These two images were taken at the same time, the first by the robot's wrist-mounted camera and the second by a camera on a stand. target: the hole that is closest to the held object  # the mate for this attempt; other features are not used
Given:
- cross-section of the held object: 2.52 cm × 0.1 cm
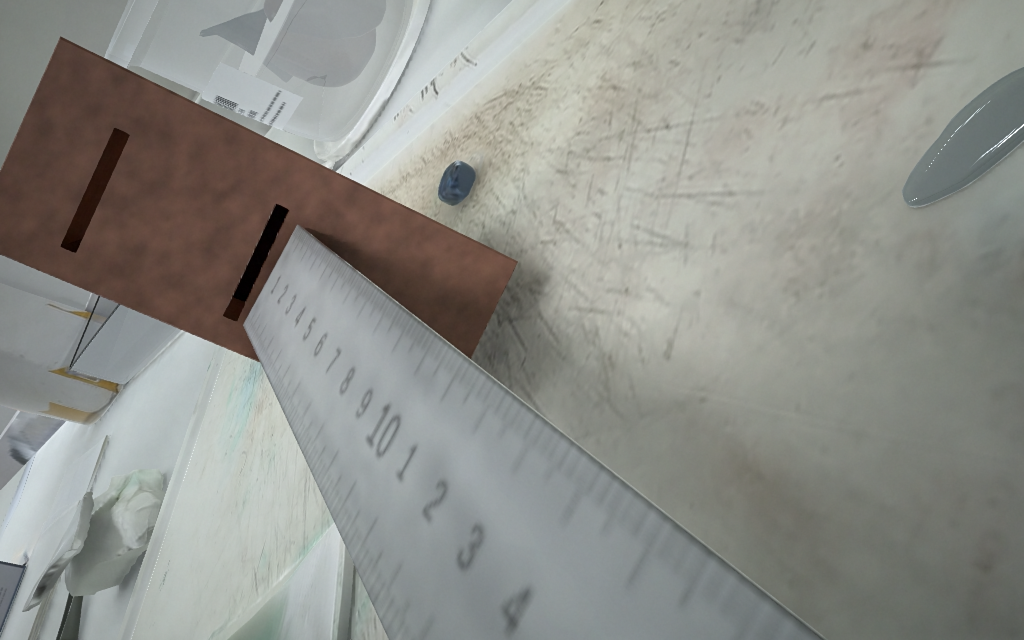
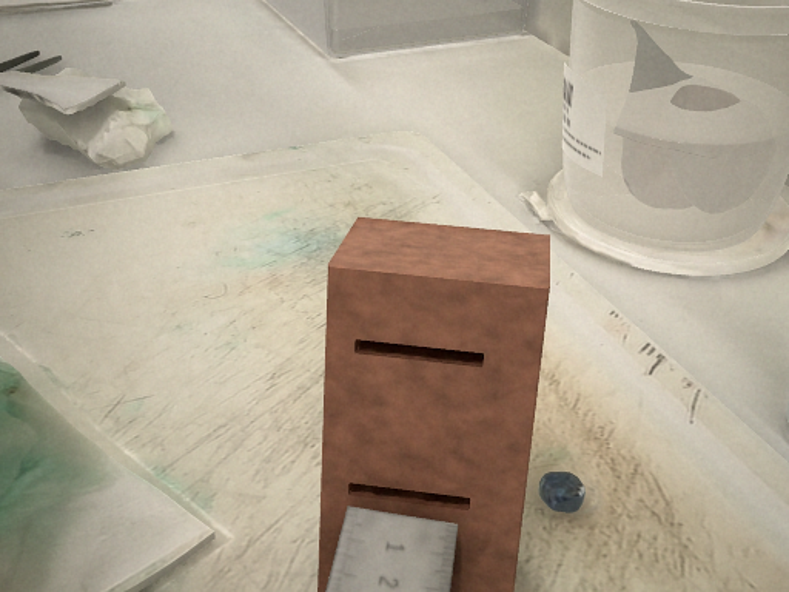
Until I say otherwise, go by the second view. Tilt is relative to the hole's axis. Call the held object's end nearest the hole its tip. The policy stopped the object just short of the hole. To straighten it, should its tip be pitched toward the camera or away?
Its tip should be pitched away from the camera.

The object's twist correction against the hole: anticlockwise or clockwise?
The twist correction is anticlockwise.

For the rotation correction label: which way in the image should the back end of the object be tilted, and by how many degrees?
Left, 2°

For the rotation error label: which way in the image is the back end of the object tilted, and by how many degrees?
Right, 2°

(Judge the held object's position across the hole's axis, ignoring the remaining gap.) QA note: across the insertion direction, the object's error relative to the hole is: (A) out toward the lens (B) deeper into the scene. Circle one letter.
B

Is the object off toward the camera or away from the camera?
away from the camera

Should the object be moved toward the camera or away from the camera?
toward the camera
